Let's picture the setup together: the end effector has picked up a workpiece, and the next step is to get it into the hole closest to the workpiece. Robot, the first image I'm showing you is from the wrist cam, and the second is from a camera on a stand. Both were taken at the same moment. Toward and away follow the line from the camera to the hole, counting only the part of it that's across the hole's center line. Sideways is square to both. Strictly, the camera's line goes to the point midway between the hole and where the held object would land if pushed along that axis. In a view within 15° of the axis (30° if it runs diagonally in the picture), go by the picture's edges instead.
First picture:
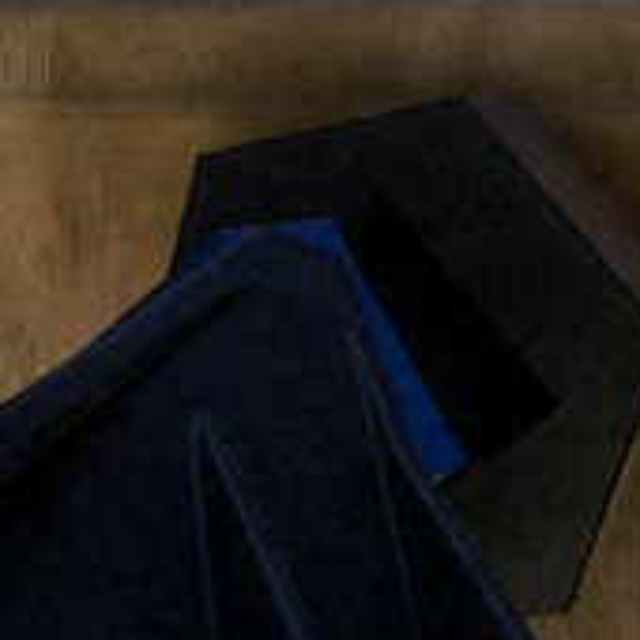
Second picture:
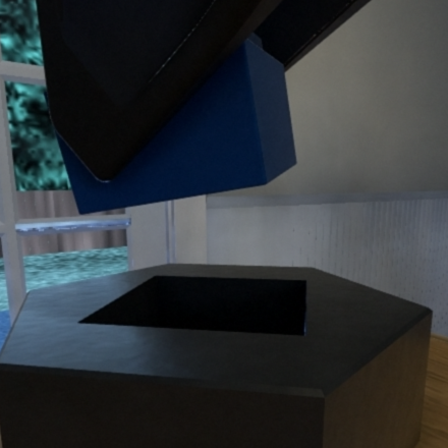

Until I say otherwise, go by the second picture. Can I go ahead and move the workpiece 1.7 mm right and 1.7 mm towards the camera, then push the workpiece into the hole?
No. Swing the workpiece's rear end 11 deg right and 4 deg away from the camera, pivoting on its leading end. Roll it 7 deg counterclockwise, as seen from its rear end. Then make that move, and push it straight in.
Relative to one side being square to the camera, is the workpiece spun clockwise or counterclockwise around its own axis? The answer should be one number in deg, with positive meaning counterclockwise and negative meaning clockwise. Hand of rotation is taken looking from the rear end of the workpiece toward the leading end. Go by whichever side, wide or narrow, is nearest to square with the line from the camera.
-21
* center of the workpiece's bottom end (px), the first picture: (304, 400)
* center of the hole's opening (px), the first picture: (374, 378)
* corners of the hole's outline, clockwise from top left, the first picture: (208, 354), (382, 189), (561, 405), (367, 556)
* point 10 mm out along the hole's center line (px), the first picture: (345, 396)
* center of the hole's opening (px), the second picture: (211, 297)
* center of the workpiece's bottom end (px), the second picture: (200, 186)
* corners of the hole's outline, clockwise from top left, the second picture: (76, 322), (155, 275), (306, 280), (306, 336)
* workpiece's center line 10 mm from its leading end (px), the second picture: (189, 131)
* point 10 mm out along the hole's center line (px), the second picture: (211, 246)
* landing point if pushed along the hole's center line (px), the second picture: (202, 295)
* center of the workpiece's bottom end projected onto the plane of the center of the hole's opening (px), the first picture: (371, 360)
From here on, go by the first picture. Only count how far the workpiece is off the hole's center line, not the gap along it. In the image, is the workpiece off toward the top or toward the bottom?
Top
